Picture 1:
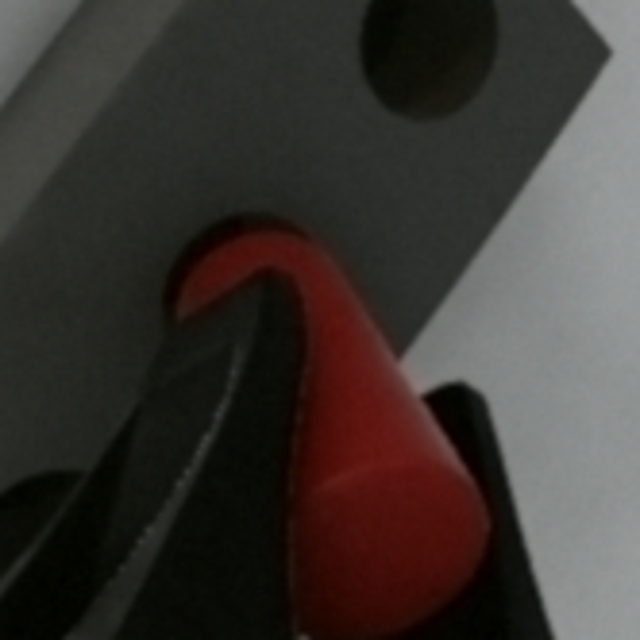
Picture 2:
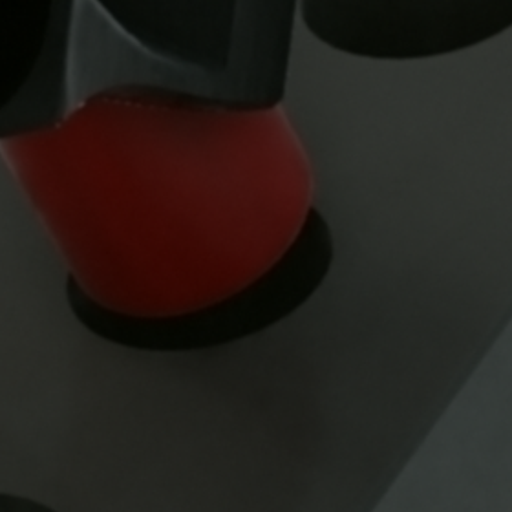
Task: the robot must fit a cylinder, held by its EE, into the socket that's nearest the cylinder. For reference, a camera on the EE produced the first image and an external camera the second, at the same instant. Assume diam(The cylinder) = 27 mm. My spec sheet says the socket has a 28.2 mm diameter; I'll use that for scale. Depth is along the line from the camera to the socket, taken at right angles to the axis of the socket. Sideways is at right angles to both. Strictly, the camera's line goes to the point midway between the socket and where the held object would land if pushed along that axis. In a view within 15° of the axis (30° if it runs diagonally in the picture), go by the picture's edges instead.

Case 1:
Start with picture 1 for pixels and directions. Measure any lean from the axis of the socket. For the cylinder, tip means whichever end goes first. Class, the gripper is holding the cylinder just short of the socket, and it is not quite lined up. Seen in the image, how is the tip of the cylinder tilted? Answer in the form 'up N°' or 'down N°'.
up 13°
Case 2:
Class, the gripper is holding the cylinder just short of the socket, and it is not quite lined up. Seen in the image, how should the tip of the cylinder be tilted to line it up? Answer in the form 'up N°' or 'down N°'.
down 13°
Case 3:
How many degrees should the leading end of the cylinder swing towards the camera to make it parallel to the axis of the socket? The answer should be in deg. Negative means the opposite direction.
+5
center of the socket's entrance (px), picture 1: (244, 295)
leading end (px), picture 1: (261, 308)
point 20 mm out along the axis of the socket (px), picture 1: (300, 343)
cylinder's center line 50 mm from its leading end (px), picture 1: (350, 508)
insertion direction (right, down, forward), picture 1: [-0.40, -0.20, 0.89]
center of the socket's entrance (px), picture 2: (199, 265)
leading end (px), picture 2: (194, 223)
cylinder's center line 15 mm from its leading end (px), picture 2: (139, 125)
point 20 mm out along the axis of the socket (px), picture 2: (163, 111)
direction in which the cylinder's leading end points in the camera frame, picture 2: [0.35, 0.68, 0.65]
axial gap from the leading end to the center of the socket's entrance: 5.5 mm
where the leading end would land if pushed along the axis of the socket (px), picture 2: (204, 265)
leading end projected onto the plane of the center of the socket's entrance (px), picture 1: (246, 296)
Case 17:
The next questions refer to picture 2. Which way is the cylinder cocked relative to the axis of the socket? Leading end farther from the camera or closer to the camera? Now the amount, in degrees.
farther, 6 deg
